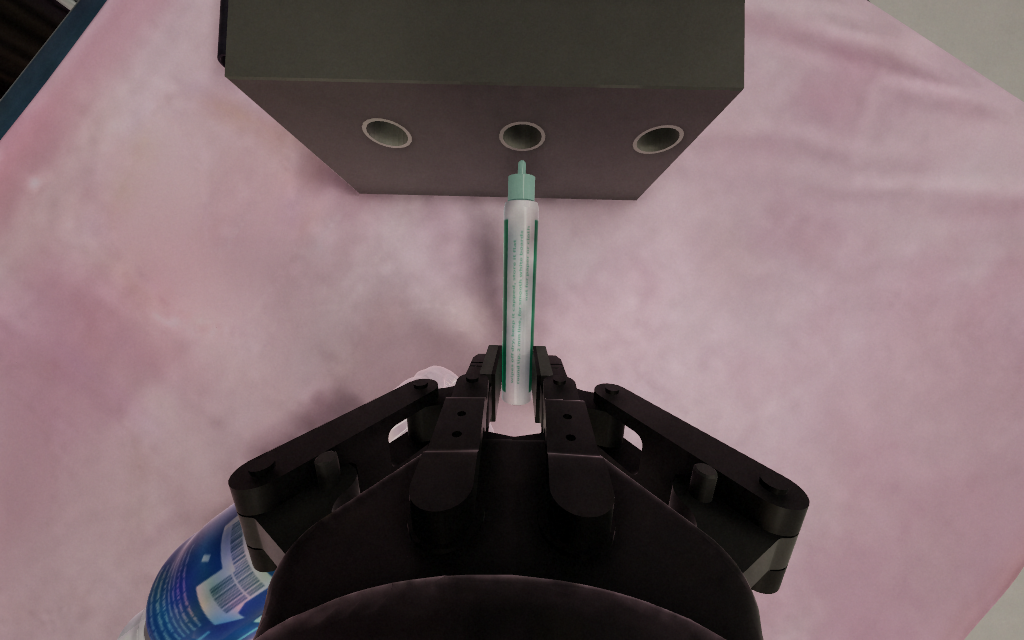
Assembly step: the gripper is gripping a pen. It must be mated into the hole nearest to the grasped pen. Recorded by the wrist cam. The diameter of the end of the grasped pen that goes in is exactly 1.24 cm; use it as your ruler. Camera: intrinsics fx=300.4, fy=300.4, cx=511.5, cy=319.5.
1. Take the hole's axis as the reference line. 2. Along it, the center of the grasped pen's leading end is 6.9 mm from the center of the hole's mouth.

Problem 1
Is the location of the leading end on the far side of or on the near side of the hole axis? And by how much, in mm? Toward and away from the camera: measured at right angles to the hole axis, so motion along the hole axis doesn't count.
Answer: 5.7 mm to the far side
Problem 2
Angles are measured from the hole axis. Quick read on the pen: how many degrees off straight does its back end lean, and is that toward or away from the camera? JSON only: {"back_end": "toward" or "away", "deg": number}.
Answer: {"back_end": "away", "deg": 12.7}
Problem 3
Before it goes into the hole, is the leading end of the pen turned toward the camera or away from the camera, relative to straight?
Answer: toward
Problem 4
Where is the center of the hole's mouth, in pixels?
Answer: [522, 137]
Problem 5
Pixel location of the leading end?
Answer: [522, 160]
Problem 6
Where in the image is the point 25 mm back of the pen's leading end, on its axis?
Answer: [520, 217]
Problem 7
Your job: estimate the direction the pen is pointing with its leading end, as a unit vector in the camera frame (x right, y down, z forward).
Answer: [0.02, -0.98, -0.19]
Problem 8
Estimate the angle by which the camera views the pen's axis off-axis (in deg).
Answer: 73.2
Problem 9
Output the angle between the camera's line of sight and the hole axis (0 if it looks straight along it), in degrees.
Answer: 57.2
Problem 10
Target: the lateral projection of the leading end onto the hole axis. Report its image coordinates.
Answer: [521, 152]
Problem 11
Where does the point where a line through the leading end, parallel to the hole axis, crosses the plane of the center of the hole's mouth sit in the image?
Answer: [522, 145]
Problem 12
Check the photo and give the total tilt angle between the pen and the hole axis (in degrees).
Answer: 12.7
